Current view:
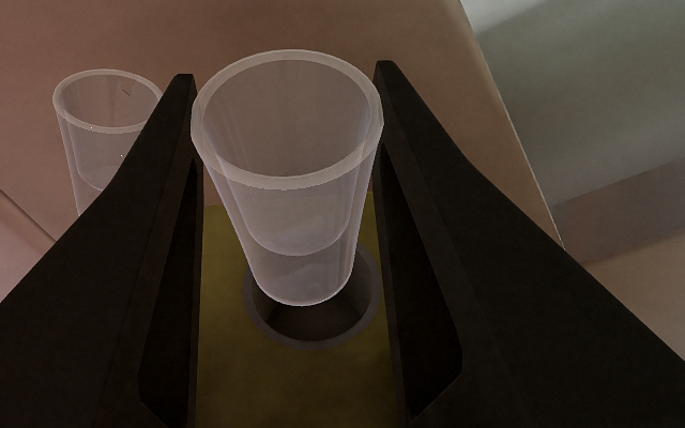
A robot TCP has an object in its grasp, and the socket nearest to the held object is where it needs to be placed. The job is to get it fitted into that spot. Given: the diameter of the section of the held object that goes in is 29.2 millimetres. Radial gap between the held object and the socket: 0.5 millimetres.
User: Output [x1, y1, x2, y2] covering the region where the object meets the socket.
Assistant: [90, 28, 490, 428]
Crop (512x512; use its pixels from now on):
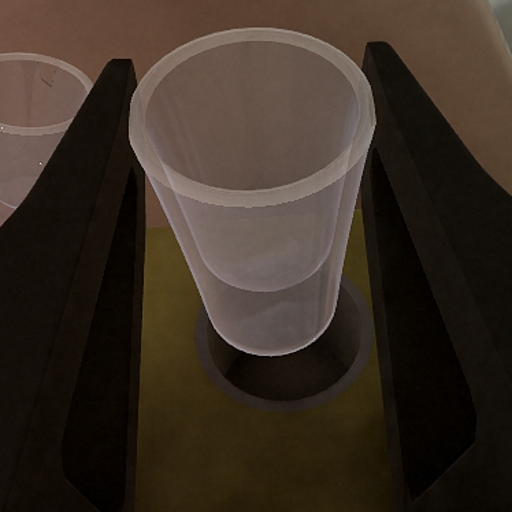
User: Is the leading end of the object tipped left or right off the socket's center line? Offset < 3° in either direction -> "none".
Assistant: none
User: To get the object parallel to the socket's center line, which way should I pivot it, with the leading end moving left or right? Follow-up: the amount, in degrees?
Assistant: Left, 1°
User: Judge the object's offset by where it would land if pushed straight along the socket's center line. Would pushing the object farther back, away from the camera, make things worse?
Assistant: Yes
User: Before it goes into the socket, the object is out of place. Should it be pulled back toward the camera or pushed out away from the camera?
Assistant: Pulled back
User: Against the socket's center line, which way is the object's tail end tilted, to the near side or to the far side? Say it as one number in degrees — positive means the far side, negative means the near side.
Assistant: 0
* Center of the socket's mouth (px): (284, 328)
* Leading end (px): (272, 300)
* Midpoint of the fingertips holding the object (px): (250, 78)
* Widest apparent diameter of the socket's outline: 155 px
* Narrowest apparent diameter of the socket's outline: 136 px
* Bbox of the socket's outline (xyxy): [206, 264, 361, 400]
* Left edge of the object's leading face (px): (207, 305)
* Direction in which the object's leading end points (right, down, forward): [0.00, 0.59, 0.81]
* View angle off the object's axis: 32°
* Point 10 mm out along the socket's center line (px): (283, 302)
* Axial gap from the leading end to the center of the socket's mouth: 6.6 mm
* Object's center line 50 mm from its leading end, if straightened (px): (259, 110)
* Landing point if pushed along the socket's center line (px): (273, 318)
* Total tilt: 1°
